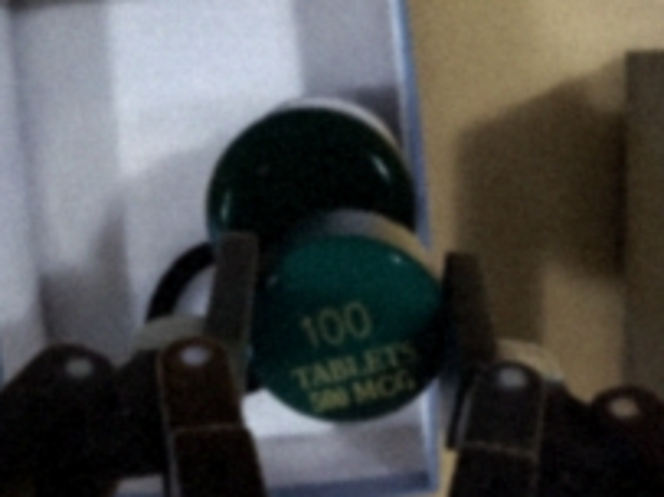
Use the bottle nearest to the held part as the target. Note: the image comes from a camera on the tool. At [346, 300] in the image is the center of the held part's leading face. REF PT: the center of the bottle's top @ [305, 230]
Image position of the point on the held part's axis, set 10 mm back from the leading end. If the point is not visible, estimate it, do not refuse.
[346, 320]

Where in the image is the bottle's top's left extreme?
[232, 230]

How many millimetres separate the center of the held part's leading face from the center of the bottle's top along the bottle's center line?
Hard to tell when looking along the axis: about 0 to 19 mm. A look from the side would help.

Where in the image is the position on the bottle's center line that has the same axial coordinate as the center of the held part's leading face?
[303, 238]

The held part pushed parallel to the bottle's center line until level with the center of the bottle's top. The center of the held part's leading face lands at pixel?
[346, 291]

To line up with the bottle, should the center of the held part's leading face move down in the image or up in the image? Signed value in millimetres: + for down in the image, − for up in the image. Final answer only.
-13

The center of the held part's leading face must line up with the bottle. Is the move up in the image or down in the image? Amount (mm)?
13 mm up

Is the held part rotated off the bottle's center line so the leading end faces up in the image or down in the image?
Up

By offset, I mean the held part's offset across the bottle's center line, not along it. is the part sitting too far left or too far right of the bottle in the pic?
too far right

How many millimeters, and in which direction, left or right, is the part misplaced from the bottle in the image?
9 mm, right

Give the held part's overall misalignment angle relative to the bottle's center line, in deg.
10.1
